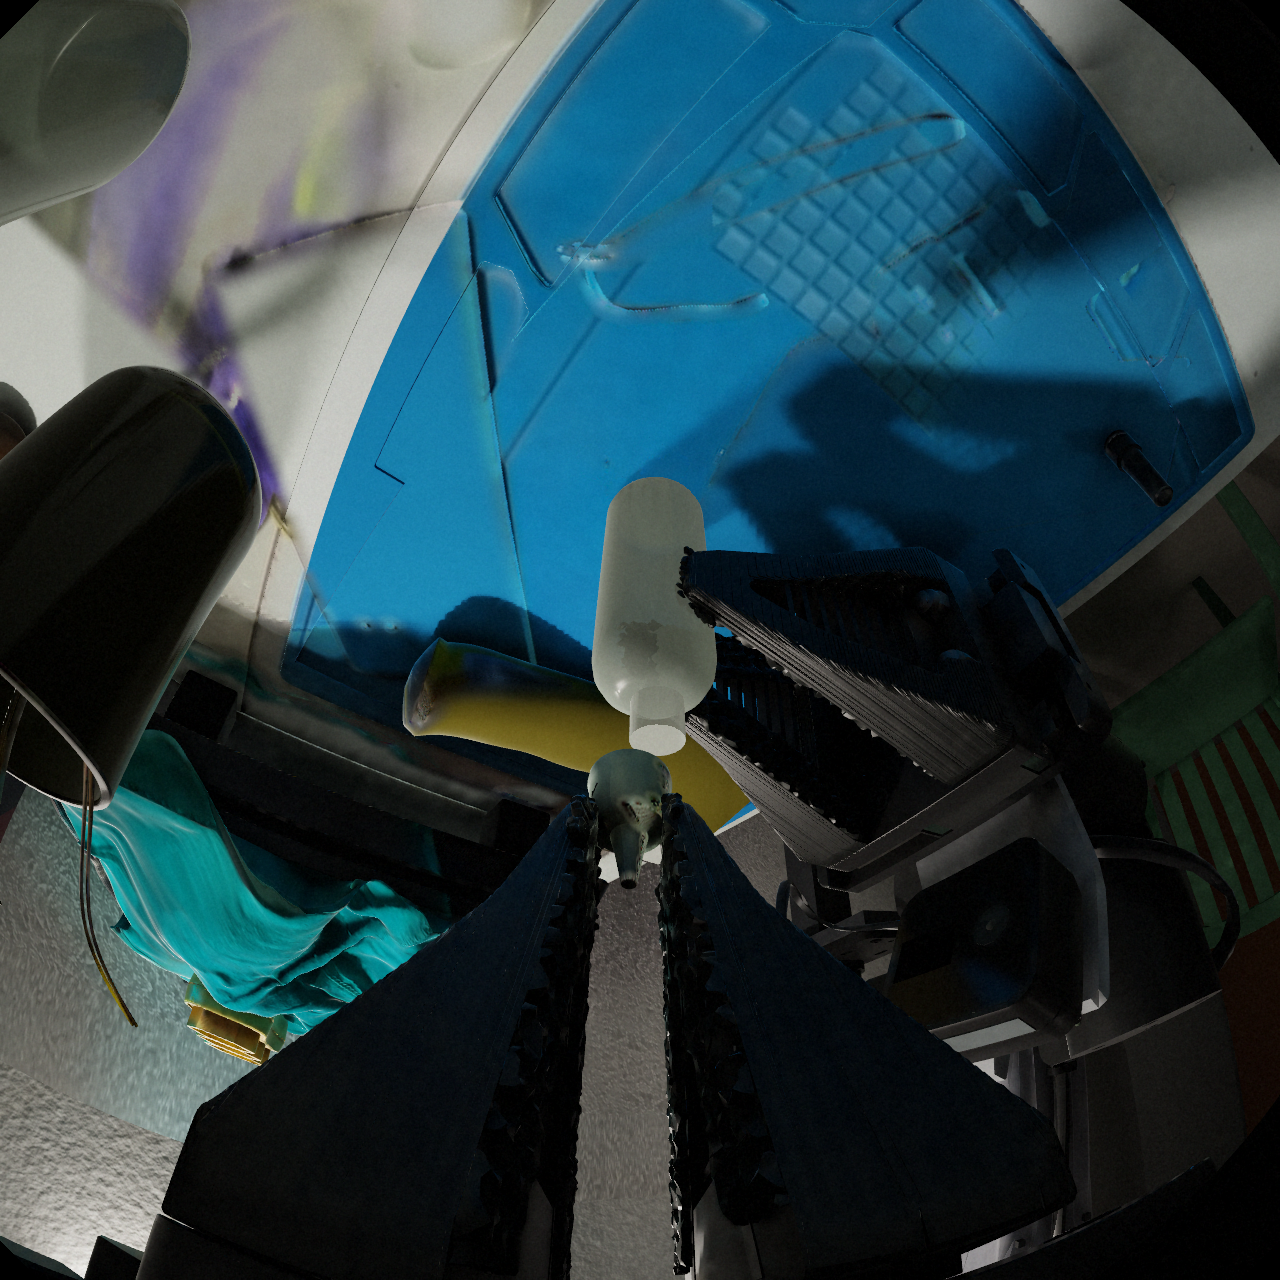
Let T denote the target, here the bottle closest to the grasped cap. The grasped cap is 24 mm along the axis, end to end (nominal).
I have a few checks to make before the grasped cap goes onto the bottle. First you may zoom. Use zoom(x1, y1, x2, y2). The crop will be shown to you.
zoom(430, 670, 760, 1000)
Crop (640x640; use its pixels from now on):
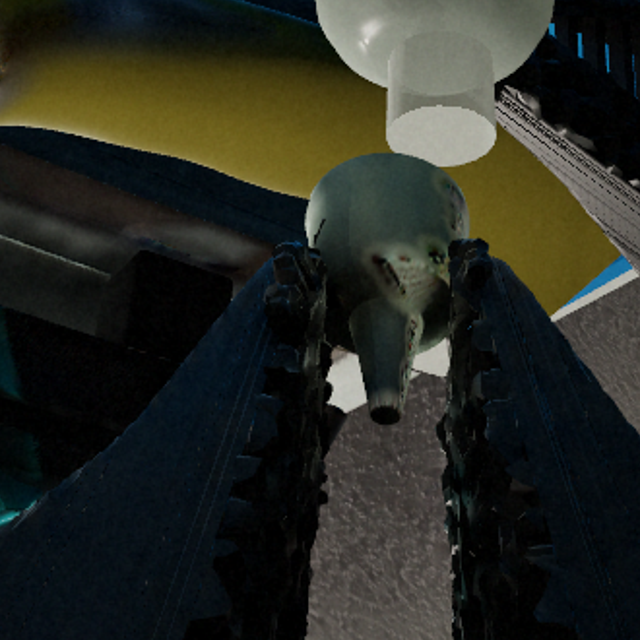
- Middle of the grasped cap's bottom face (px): (387, 216)
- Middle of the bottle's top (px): (441, 137)
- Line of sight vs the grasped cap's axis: 40°
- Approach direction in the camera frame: [0.02, -0.72, 0.69]
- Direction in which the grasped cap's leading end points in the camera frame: [0.00, -0.45, 0.89]
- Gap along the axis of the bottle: 10.9 mm
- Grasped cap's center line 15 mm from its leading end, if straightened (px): (383, 367)
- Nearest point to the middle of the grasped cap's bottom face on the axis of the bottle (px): (441, 233)
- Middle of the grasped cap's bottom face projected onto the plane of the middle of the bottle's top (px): (390, 118)
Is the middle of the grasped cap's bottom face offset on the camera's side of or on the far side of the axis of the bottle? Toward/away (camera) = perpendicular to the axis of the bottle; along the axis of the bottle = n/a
Camera's side
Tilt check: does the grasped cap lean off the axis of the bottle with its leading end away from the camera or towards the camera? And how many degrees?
20° away
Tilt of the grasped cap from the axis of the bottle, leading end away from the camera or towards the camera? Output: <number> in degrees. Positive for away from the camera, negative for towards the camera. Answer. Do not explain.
20
